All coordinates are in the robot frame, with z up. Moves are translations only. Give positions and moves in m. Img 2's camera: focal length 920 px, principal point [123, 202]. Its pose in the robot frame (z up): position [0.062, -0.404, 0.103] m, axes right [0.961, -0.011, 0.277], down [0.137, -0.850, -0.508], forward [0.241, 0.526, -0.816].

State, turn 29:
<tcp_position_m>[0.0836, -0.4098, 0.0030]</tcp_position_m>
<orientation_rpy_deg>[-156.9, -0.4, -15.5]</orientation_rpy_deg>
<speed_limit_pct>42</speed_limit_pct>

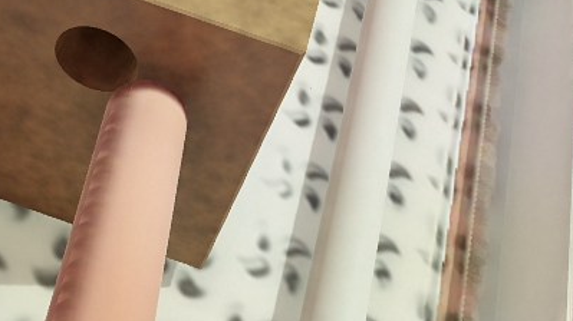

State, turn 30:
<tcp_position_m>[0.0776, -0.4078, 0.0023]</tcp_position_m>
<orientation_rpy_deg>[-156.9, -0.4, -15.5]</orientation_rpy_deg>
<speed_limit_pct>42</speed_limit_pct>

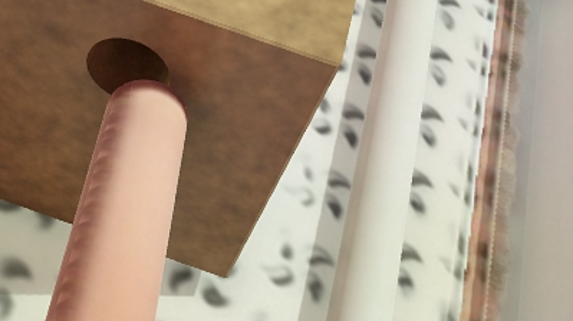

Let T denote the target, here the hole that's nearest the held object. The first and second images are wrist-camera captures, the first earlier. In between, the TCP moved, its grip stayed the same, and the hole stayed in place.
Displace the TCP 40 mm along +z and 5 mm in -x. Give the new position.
[0.0726, -0.4078, 0.0423]
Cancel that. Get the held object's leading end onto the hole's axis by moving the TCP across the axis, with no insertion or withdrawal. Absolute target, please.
[0.0715, -0.4058, 0.0050]
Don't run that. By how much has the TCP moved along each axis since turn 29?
[-0.0060, 0.0020, -0.0007]
